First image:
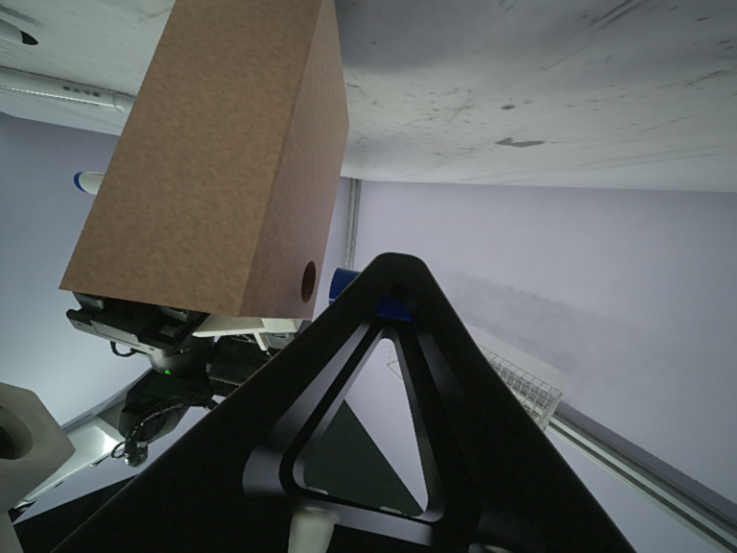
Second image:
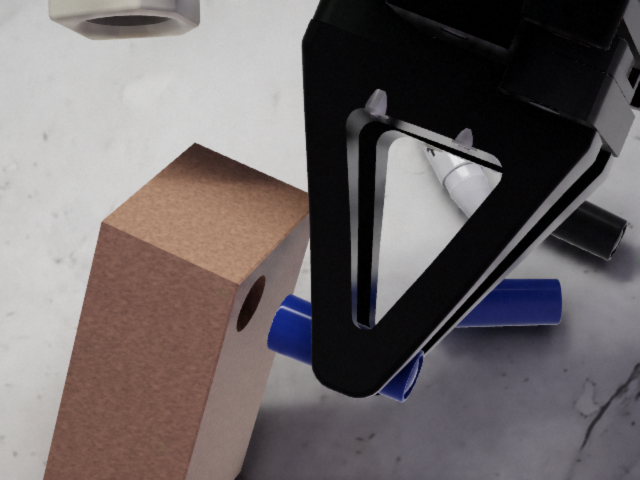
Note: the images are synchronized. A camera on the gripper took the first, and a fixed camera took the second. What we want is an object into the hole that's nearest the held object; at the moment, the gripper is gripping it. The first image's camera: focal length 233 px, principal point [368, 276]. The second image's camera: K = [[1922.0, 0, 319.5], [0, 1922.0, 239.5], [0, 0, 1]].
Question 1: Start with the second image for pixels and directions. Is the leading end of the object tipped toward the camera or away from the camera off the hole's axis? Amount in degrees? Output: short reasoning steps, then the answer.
If it were straight, the object would be seen about 78° from end-on
It's seen about 76° from end-on
Its back end leans 78 - 76 = 2° toward the camera, so its leading end points away from the camera
So: away, 2°
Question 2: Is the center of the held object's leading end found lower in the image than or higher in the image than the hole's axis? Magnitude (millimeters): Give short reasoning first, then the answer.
Leading end at [280, 321], hole at [251, 303]
Gap along the axis ≈ 8.5 mm
Pushed straight in, it lands at [247, 306]
Its miss has a component of 4.2 px down in the image
Scale that way ≈ 4.27 px/mm
Offset = 4.2 / 4.27 = 1.0 mm
So: lower, 1.0 mm
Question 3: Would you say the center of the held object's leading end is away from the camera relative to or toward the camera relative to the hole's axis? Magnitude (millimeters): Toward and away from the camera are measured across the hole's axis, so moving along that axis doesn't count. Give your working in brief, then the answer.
The second image: leading end at [280, 321], hole at [251, 303]
The first image: leading end at [334, 286], hole at [309, 282]
Let g be the gap along the axis, d the offset away from the second image's camera, and s the offset downward in the second image
s ≈ 1.0 mm
In the second image it looks 7.9 mm out along the axis: 0.97 g + 0.23 d = 7.9
In the first image it looks 0.3 mm across the axis (down is positive): -0.67 d - 0.74 s = 0.3
Solving: g = 8.5 mm, d = -1.6 mm
So: toward, 1.6 mm
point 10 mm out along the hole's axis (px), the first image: [338, 286]
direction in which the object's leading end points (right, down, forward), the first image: [-0.98, -0.19, 0.06]
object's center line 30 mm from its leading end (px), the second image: [397, 370]
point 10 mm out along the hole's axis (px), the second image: [288, 321]
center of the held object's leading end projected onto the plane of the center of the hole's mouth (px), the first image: [310, 283]
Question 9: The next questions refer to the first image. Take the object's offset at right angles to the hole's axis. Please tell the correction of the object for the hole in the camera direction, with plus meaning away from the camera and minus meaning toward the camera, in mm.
-1.8 mm
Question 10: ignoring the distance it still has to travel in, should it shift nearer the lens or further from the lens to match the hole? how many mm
nearer the lens, 1.8 mm
